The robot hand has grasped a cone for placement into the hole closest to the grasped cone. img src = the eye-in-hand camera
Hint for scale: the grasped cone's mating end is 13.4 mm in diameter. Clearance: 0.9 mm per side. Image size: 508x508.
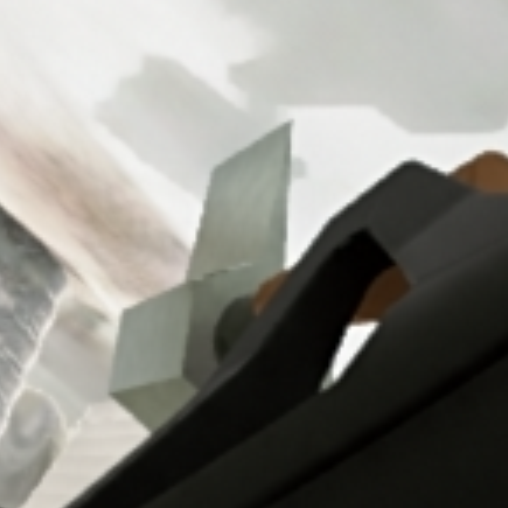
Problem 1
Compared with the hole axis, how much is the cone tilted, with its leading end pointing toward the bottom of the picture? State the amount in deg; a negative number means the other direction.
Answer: 1

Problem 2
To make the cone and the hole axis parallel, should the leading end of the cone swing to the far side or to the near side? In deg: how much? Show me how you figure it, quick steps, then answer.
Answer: Leading end at [270, 310]
20 mm back along its center line: [383, 270]
If it were straight, that would be at [352, 281]
The difference has a component of 35.8 px to the far side
At about 6.73 px/mm, that's 35.8 / 6.73 = 5.3 mm
Its tail end leans asin(5.3 / 20) = 15° that way, so its leading end points to the near side
Final answer: far side, 15 degrees

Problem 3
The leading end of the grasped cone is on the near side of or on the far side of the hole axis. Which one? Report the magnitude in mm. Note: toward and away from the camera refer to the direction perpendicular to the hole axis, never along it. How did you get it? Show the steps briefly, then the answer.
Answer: Leading end at [270, 310], hole at [264, 346]
Gap along the axis ≈ 5.1 mm
Pushed straight in, it lands at [252, 316]
Its miss has a component of 1.2 px to the near side
Scale that way ≈ 6.3 px/mm
Offset = 1.2 / 6.3 = 0.2 mm
Final answer: near side, 0.2 mm

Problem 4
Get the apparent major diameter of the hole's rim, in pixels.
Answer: 111 px

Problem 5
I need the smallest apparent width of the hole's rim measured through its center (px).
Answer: 96 px
